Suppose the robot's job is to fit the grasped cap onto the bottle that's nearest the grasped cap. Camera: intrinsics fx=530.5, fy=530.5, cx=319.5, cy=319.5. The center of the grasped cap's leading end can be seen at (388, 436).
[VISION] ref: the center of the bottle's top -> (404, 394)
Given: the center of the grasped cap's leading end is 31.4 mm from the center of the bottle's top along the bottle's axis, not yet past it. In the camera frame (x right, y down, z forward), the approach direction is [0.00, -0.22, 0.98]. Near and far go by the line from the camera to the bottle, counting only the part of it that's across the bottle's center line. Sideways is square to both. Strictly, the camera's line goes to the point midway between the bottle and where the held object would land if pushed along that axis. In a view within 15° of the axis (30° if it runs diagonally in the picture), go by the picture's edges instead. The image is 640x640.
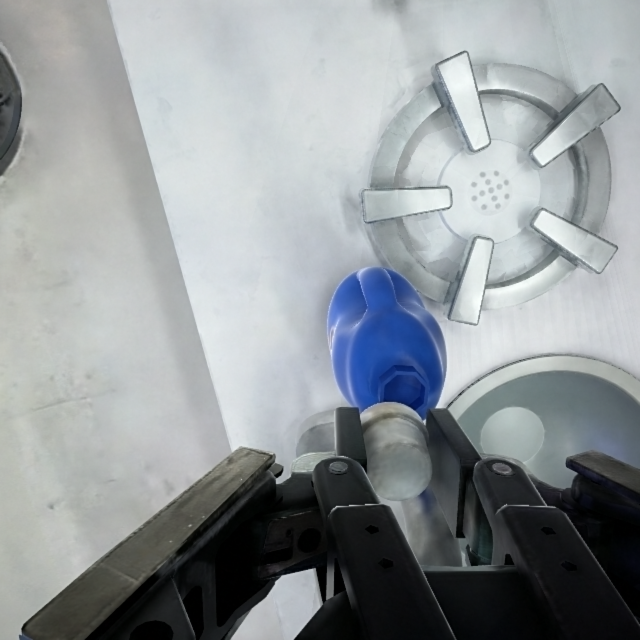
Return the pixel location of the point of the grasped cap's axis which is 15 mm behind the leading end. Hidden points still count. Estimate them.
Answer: (394, 458)

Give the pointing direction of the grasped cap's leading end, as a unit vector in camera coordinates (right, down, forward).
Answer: [-0.01, -0.22, 0.98]

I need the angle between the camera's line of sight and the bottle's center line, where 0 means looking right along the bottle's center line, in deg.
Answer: 23°

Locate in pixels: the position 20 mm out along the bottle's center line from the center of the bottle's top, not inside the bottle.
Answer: (413, 415)

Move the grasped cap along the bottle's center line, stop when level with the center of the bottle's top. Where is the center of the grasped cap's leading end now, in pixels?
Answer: (377, 401)

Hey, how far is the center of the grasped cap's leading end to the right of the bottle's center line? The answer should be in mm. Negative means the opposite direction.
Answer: -10.7

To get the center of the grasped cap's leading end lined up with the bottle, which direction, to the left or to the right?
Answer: right
